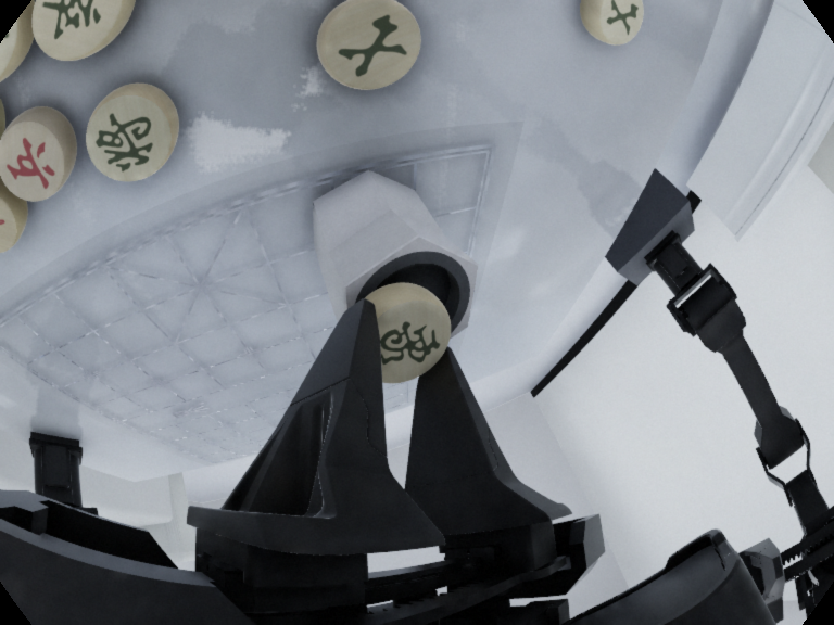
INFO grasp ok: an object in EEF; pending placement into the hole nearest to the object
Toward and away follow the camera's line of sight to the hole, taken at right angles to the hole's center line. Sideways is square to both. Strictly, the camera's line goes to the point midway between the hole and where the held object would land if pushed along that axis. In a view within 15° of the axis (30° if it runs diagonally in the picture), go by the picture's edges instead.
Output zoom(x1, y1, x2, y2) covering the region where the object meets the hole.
zoom(280, 180, 530, 430)
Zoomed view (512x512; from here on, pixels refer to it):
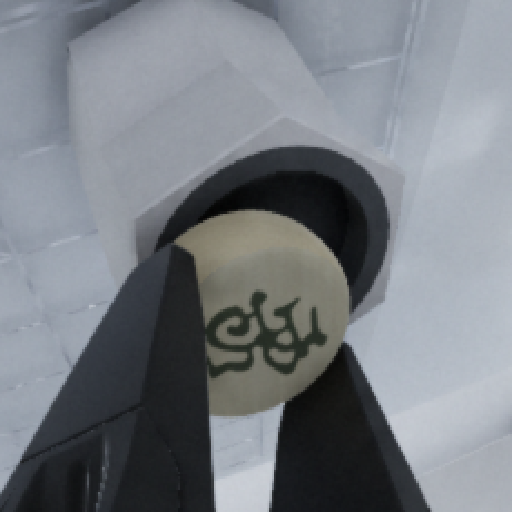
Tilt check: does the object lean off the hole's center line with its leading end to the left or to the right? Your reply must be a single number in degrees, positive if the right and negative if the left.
-4
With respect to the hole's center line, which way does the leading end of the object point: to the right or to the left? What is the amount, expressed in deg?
4 degrees left
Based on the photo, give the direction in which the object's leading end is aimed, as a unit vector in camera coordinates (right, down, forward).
[-0.43, -0.49, 0.76]
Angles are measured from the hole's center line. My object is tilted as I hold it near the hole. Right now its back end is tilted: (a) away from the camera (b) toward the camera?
b
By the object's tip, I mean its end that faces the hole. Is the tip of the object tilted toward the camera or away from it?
away
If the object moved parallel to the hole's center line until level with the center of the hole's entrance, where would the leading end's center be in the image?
(227, 291)
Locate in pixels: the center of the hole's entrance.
(275, 265)
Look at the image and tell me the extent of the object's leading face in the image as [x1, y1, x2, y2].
[136, 206, 318, 375]
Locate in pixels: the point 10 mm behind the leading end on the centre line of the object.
(253, 327)
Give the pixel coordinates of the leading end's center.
(230, 296)
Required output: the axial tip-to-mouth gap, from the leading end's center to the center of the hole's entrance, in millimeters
1.6
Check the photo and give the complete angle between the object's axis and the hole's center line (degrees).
5
